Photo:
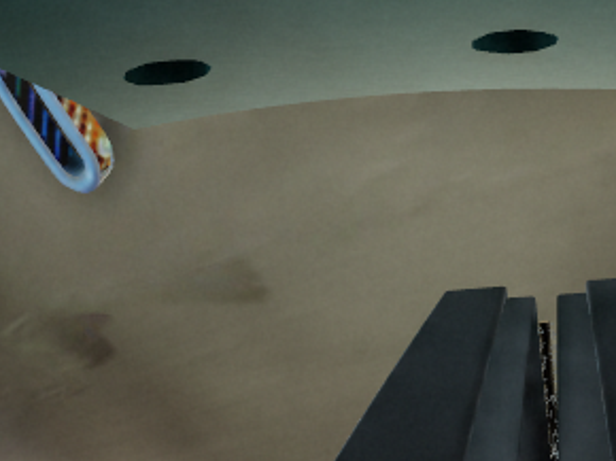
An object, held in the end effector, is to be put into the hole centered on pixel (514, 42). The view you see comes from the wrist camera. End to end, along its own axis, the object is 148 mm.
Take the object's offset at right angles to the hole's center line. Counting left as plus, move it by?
1.0 mm

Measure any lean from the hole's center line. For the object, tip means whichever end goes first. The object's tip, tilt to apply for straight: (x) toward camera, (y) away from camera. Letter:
y

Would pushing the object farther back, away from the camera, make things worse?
Yes
